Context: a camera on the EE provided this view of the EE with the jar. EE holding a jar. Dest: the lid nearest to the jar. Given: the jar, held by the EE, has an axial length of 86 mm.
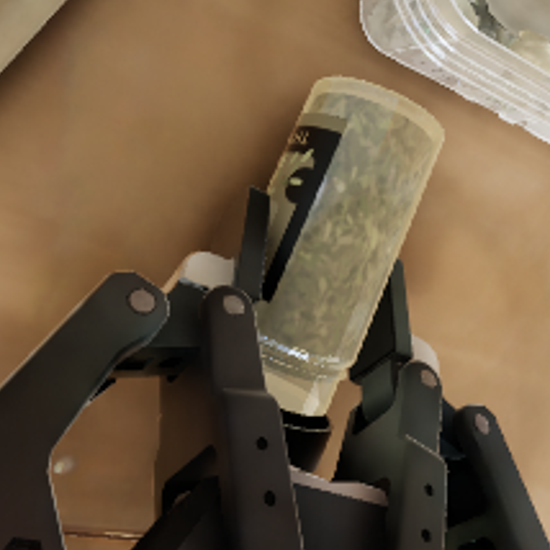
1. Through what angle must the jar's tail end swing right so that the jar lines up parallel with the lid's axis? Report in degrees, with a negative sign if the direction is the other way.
-0.9

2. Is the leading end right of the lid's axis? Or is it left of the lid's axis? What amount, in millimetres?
Right, 0.6 mm

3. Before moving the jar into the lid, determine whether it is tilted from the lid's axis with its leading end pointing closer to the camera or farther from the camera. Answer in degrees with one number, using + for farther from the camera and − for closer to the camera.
1.2

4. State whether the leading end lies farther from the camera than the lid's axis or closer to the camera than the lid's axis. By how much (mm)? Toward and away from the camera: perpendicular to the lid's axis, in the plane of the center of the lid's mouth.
Hard to tell from this view: somewhere between 7.0 mm closer and 7.0 mm farther. A closer look or another angle would help.

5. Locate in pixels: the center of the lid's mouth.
(257, 395)

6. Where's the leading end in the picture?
(264, 384)

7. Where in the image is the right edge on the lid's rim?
(329, 423)

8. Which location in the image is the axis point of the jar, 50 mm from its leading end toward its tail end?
(333, 220)

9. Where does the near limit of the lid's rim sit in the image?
(250, 413)

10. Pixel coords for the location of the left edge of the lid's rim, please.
(185, 366)

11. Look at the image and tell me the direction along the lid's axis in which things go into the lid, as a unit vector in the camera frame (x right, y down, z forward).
[-0.37, 0.92, -0.14]

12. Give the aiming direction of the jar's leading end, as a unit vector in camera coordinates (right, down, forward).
[-0.38, 0.92, -0.12]

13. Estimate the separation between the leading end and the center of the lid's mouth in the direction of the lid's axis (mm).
2.5 mm

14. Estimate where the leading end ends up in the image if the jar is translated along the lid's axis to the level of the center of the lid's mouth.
(260, 393)

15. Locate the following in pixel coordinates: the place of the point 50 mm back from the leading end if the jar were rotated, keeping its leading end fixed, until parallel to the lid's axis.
(330, 220)

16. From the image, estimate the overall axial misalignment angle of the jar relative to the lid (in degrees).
1.5°
